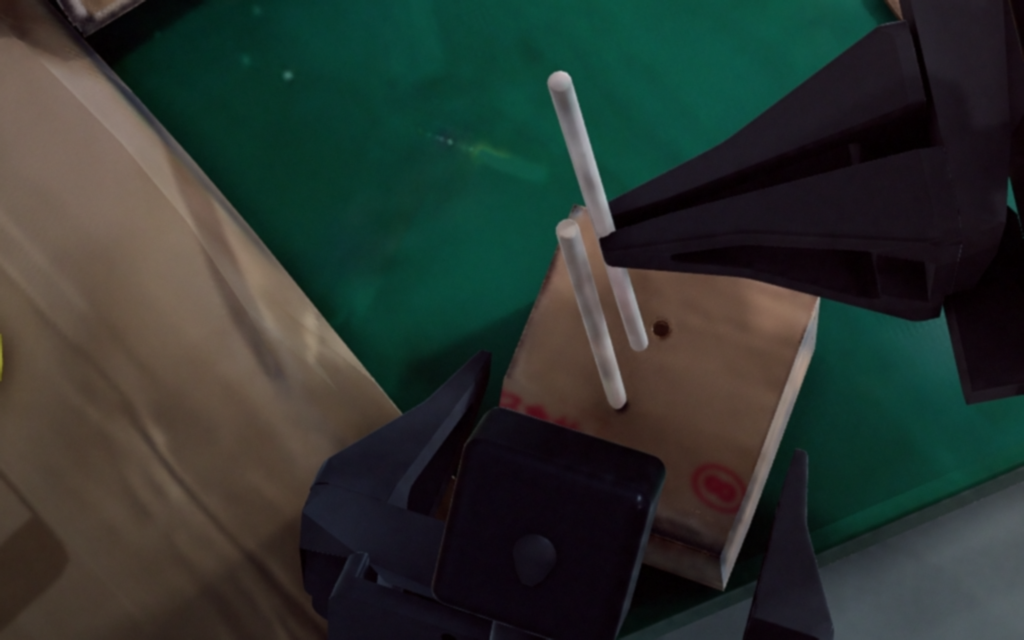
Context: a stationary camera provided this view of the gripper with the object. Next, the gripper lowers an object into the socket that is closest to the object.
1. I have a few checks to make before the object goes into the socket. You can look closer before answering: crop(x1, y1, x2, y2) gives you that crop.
crop(590, 280, 710, 400)
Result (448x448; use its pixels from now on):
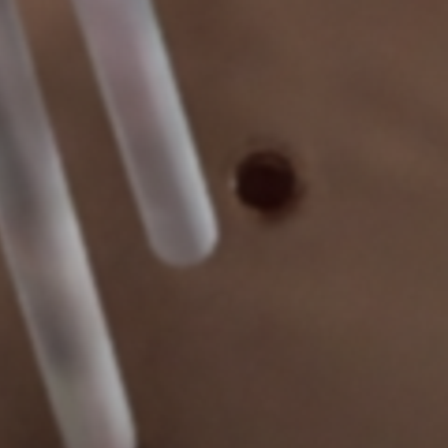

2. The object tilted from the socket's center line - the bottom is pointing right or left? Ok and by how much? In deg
Right, 4°

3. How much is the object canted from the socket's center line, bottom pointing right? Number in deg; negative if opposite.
4

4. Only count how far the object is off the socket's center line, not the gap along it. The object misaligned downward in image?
Yes

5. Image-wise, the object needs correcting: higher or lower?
Higher

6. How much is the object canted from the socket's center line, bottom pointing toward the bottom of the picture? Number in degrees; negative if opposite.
-1

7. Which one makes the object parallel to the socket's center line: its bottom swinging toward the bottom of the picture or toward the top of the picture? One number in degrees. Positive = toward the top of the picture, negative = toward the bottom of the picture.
-1

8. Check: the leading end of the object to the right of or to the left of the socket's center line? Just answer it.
Left

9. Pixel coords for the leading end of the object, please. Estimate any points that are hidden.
(183, 236)

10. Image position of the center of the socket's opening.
(264, 181)

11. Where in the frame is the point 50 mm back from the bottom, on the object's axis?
(125, 47)

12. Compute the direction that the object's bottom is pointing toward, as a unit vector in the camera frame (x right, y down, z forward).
[0.13, 0.25, 0.96]

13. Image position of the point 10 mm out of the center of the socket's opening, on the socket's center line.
(264, 144)

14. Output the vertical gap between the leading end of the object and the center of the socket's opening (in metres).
0.0112 m

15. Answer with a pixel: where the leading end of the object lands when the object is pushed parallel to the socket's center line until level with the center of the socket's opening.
(185, 276)

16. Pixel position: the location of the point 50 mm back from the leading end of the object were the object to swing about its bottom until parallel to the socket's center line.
(177, 38)

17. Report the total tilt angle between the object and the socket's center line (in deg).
4°
